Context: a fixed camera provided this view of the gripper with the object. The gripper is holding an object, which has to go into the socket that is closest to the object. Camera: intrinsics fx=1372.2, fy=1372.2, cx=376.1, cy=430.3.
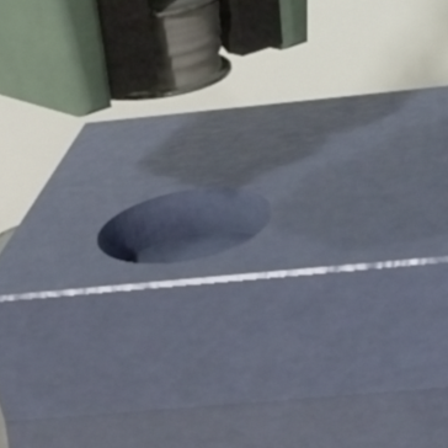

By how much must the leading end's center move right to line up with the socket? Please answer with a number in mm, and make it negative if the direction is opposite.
+0.4
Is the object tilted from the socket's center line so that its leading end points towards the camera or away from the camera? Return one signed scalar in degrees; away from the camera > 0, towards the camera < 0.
-1
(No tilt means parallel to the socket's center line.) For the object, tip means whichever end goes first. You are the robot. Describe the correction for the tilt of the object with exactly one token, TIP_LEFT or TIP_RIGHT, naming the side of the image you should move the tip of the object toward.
TIP_RIGHT
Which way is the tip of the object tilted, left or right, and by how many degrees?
Left, 4 degrees
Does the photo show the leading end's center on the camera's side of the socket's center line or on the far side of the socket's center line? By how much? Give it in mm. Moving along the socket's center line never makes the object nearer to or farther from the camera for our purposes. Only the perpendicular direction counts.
far side, 1.8 mm
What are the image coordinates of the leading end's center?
(150, 80)
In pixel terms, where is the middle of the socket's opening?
(184, 223)
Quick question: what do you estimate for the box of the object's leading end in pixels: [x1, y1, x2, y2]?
[68, 56, 232, 105]
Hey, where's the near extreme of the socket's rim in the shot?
(192, 259)
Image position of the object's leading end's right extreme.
(232, 71)
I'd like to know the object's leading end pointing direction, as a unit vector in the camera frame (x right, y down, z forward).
[0.05, 0.86, 0.51]
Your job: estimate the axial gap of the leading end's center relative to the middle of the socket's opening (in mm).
20.4 mm
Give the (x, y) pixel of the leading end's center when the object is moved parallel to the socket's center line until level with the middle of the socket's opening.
(181, 219)
